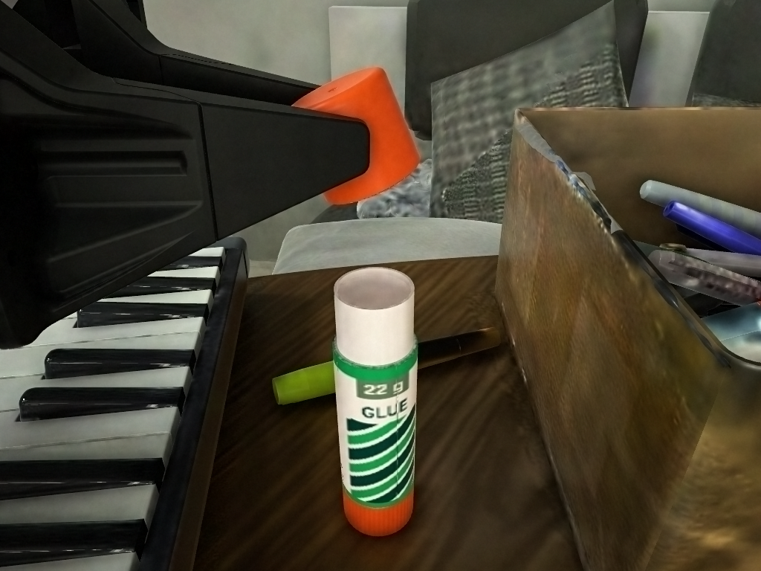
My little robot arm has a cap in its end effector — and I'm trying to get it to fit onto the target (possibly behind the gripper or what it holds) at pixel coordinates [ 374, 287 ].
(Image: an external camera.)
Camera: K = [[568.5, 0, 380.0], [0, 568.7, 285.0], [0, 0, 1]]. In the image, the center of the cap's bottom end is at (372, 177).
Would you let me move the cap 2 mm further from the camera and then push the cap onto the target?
No. Swing the cap's top 22.3° to the right and 2.2° nearer to the camera, pivoting on its bottom. Then make that move, and guide it straight on.
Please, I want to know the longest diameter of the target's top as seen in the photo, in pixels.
81
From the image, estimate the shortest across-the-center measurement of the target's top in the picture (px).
43
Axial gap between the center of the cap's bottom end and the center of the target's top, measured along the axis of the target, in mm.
33 mm
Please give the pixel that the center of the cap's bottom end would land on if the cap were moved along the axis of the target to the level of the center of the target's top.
(374, 290)
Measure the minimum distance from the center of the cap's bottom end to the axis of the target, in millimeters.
2
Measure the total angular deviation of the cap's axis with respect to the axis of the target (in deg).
22.4
